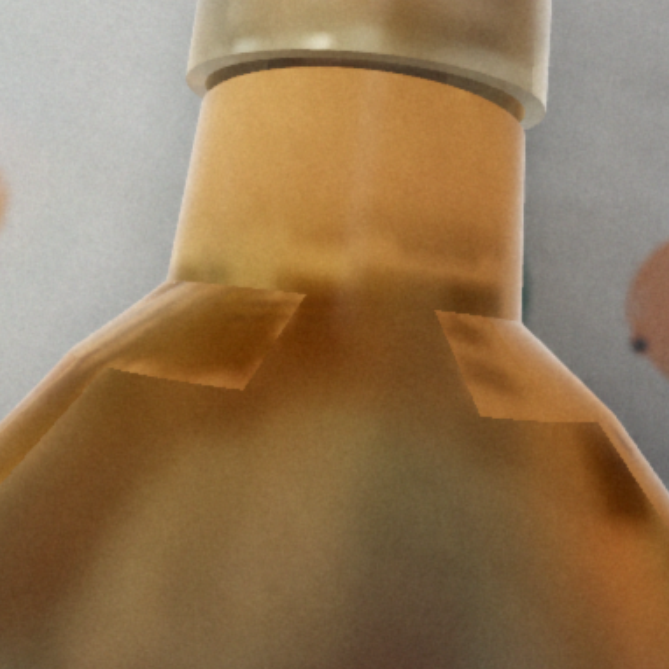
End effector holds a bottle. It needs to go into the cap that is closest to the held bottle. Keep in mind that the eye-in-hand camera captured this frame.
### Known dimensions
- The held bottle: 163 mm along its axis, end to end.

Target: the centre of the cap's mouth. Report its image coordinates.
(362, 108)

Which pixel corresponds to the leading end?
(360, 136)

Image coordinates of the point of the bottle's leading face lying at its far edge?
(356, 174)

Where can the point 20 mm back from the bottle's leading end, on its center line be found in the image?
(339, 321)

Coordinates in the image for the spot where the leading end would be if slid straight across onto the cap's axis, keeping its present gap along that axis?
(359, 139)

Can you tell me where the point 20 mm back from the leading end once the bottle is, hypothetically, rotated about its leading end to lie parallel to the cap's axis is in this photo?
(341, 319)

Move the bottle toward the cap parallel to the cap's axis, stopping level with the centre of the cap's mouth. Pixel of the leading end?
(363, 105)

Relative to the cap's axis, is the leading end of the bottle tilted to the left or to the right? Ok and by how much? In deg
1° right

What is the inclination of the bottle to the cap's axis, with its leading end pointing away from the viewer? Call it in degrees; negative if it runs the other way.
8

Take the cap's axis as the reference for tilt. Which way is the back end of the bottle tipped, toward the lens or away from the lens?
Toward the lens
